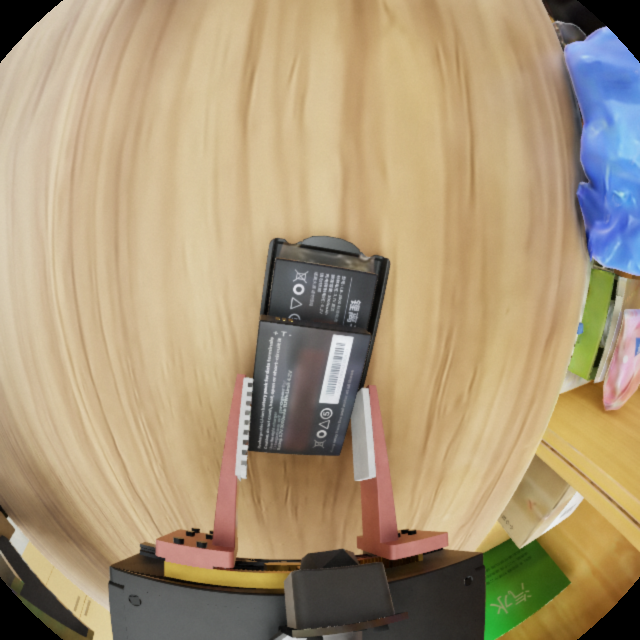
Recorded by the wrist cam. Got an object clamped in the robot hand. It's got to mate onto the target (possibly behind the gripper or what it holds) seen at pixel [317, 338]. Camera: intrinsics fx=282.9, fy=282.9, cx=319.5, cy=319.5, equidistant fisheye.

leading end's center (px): (302, 388)
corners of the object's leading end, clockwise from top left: (260, 313), (365, 327), (336, 444), (248, 438)
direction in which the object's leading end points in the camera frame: [-0.16, -0.26, 0.95]
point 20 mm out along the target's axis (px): (324, 354)
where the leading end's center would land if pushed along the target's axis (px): (301, 384)
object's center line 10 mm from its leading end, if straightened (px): (304, 399)
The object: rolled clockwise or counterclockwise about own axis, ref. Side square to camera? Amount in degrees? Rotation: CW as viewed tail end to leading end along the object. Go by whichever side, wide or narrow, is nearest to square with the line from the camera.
19.3° clockwise
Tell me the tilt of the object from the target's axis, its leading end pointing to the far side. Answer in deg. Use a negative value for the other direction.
0.0
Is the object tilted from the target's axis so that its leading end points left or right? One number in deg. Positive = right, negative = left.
0.4
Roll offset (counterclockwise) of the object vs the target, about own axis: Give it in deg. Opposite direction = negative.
-0.8
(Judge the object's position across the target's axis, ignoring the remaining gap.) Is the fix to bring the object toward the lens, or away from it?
Toward the lens, 21.1 mm.
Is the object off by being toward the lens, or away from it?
Away from the lens, 21.1 mm.
